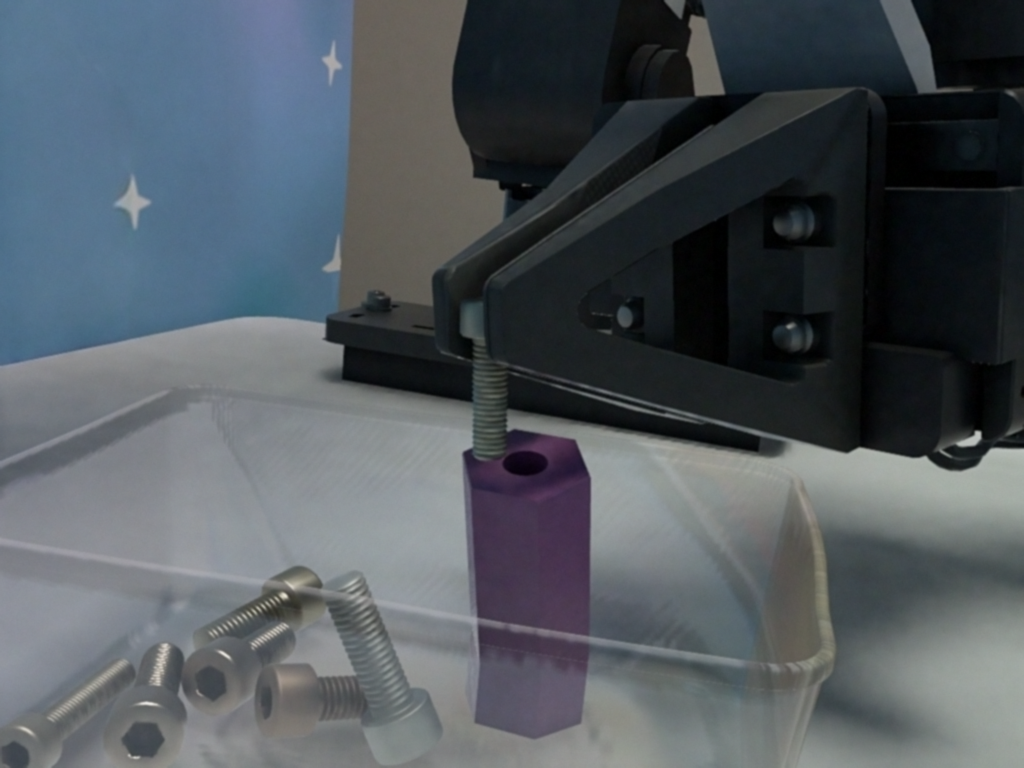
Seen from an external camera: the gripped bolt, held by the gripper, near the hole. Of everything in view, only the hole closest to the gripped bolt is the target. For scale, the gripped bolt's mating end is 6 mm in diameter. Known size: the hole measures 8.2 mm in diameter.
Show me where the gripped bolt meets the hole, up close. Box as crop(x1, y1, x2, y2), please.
crop(370, 370, 580, 580)
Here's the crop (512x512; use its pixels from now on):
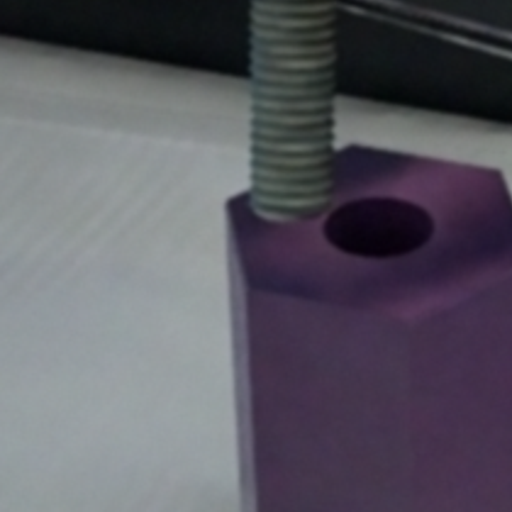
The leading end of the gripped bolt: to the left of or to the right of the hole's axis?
Left
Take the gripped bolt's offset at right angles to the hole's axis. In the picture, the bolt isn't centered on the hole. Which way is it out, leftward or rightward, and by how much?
Leftward, 6.2 mm
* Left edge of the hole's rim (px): (321, 228)
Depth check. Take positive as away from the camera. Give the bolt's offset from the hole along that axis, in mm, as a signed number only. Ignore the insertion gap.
-6.4
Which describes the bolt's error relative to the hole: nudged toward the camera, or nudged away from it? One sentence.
It's nudged toward the camera.
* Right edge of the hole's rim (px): (435, 225)
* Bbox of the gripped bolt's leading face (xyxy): [248, 203, 334, 223]
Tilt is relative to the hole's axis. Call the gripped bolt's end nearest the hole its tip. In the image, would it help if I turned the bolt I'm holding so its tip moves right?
Yes
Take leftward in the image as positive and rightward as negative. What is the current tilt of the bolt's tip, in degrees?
2°
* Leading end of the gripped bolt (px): (291, 213)
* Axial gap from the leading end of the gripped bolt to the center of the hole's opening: 5.4 mm
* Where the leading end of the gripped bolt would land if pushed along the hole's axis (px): (294, 278)
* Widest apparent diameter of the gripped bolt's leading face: 86 px
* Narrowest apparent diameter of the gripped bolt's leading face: 20 px
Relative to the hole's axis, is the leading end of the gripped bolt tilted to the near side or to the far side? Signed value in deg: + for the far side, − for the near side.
-19
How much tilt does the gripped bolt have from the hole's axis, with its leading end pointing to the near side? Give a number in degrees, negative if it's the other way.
+19
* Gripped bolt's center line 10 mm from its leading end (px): (293, 73)
